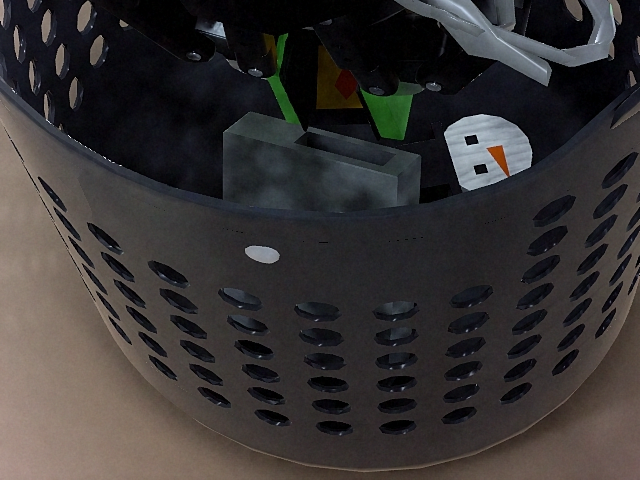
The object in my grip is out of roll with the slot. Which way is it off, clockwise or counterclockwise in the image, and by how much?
Counterclockwise, by 35°.
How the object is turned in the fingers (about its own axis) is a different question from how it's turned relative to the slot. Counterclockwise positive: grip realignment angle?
-23°
